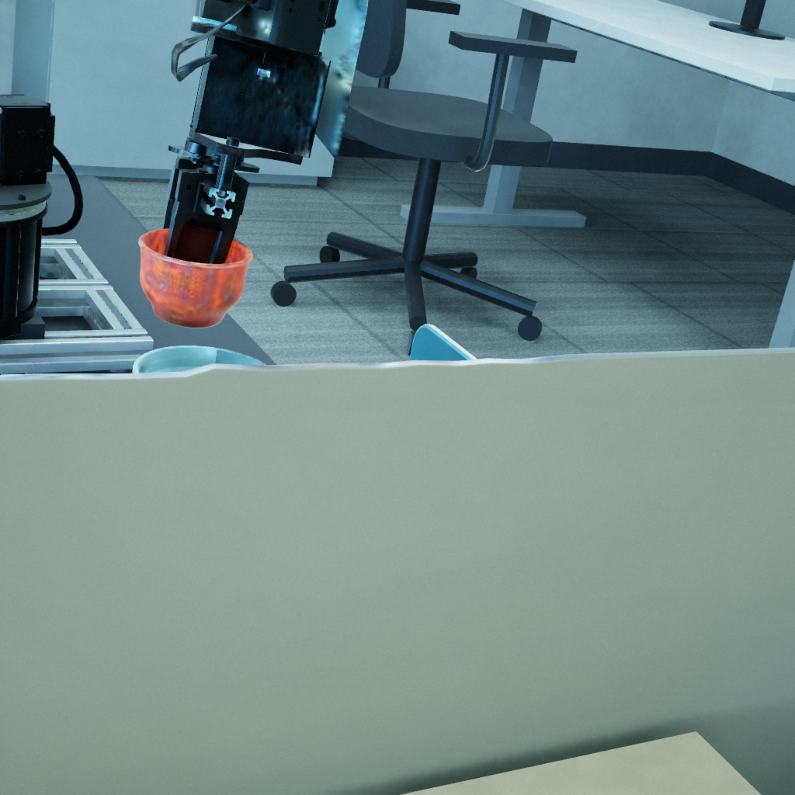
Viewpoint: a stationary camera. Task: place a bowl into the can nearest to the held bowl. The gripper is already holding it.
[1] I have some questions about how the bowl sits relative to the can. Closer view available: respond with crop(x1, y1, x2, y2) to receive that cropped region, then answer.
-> crop(10, 190, 310, 490)
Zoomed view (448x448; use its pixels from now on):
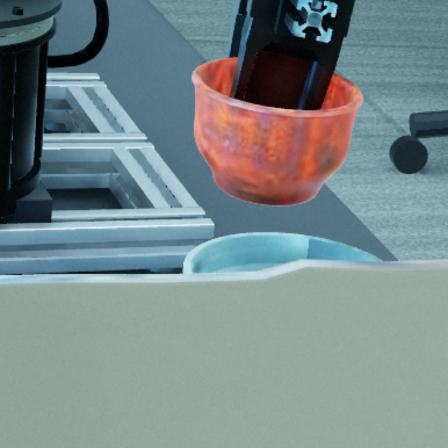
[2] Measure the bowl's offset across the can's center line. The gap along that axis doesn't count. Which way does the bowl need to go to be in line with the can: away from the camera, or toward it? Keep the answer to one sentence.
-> It needs to go away from the camera.
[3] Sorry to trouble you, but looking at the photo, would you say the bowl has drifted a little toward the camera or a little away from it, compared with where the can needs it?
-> toward
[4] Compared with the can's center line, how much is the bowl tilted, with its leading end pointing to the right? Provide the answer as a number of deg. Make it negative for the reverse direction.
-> 0
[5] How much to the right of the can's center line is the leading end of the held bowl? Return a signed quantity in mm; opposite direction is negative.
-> -11.0
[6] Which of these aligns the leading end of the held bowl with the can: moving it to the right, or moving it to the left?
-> Right
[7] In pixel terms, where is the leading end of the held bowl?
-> [265, 190]
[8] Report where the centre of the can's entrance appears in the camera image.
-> [294, 273]
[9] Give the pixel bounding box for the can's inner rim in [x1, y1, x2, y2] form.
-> [192, 234, 396, 315]
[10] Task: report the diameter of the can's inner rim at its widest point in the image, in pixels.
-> 206
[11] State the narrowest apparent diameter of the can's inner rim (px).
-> 78
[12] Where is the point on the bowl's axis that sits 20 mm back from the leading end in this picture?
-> [273, 123]
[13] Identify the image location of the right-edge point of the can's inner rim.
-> [396, 285]
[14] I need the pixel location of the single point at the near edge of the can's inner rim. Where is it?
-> [291, 314]
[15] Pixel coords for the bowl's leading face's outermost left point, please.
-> [214, 183]
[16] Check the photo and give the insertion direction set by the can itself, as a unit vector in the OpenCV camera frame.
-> [-0.17, 0.91, 0.38]
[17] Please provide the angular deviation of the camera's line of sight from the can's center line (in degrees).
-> 67
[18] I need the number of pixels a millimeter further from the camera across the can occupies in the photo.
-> 1.3
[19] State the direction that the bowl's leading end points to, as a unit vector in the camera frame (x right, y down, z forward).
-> [-0.18, 0.91, 0.38]
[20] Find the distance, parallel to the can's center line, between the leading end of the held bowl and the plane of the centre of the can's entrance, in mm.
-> 27.1 mm
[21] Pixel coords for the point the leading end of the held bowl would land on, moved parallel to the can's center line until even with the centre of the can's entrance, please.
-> [255, 278]
